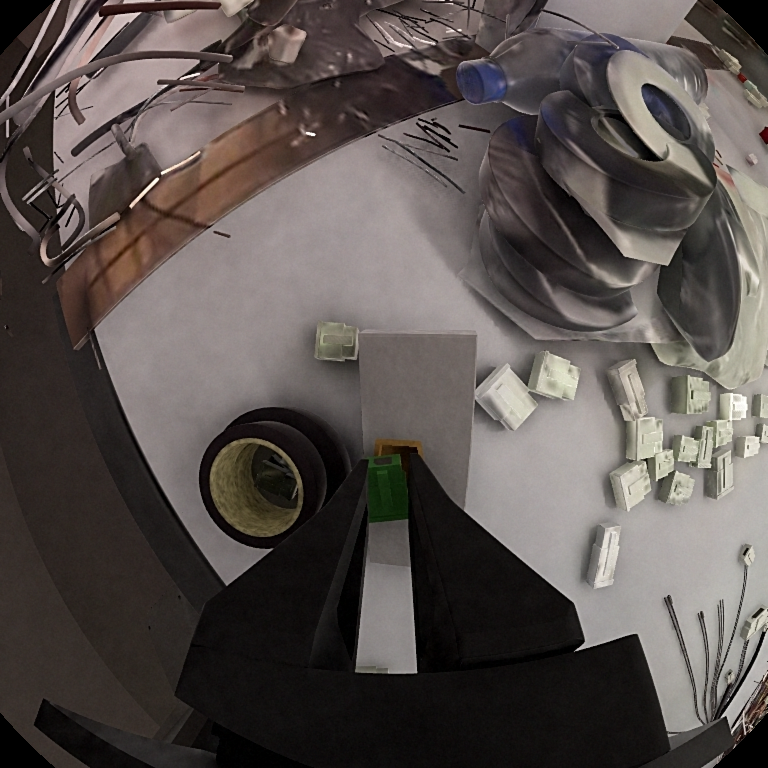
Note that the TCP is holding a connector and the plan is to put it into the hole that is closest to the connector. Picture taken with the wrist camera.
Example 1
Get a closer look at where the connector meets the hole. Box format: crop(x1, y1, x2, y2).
crop(320, 430, 440, 550)
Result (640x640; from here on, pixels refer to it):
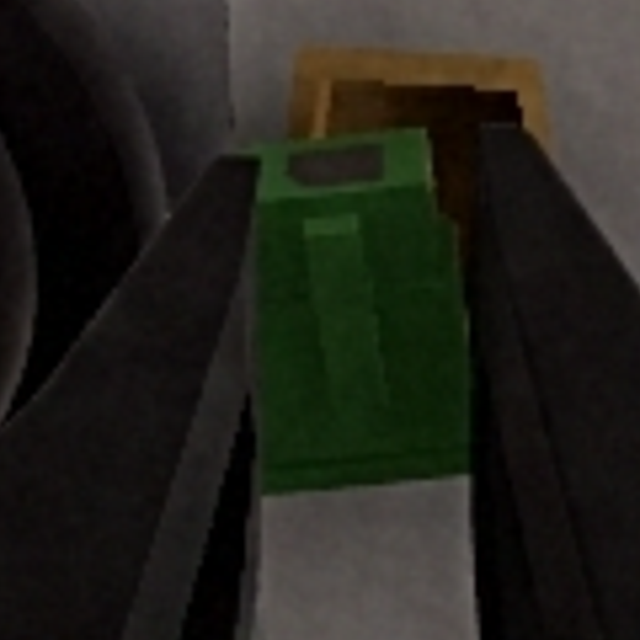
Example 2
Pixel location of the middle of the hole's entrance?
[418, 233]
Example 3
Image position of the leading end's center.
[352, 274]
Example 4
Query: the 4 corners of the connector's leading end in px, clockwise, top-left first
[219, 144], [441, 119], [477, 392], [271, 413]
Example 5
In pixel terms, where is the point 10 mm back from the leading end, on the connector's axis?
[350, 358]
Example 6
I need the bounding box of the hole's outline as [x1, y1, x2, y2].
[305, 79, 534, 375]
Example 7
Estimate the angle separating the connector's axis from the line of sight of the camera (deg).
31°
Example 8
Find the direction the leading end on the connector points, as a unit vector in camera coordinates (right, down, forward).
[0.02, -0.26, 0.96]
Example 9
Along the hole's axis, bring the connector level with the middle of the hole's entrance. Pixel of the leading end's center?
[359, 255]
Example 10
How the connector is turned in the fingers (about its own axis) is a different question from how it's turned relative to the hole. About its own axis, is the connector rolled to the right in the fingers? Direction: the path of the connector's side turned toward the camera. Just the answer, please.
no
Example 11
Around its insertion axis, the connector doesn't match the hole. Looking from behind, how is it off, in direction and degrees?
Counter-clockwise by 7°
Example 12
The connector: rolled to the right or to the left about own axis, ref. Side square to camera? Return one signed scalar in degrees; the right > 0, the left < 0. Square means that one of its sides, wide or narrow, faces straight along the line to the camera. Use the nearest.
-9
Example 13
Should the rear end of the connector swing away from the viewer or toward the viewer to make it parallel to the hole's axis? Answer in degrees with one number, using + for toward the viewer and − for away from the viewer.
-4
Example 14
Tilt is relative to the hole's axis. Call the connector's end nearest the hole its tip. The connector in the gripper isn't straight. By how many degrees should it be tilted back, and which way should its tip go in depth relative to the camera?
4°, tip toward the camera
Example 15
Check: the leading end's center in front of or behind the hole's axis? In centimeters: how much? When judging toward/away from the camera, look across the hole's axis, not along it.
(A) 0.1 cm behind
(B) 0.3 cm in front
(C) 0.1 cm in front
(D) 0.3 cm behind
D
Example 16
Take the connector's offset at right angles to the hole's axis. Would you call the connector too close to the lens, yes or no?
No
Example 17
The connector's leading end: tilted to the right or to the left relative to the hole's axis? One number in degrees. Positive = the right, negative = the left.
-9
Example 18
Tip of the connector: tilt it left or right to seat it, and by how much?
Right by 9°
